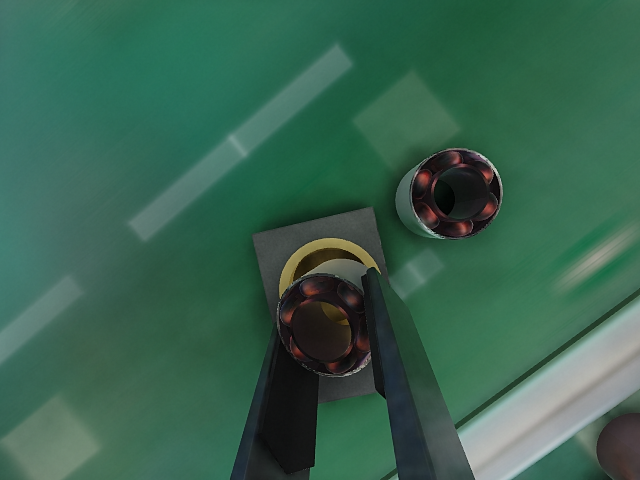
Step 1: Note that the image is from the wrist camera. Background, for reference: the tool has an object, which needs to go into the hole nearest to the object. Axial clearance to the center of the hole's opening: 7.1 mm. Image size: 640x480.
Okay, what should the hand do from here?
Tilt the object's rear end 16 degrees right and 5 degrees up in the image, pivoting on its leading end. Move the object 6.7 mm left and 4.2 mm up in the image. Then slide it straight in.
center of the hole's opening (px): (330, 290)
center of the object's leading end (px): (343, 301)
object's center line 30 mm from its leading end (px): (326, 324)
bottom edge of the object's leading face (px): (344, 342)
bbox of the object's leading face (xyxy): [303, 258, 387, 342]
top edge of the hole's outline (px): (330, 247)
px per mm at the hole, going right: 1.8
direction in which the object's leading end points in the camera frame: [0.32, -0.13, 0.94]
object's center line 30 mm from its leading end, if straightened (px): (346, 319)
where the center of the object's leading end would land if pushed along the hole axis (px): (343, 297)
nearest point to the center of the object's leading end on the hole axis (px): (330, 293)
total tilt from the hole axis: 17 degrees
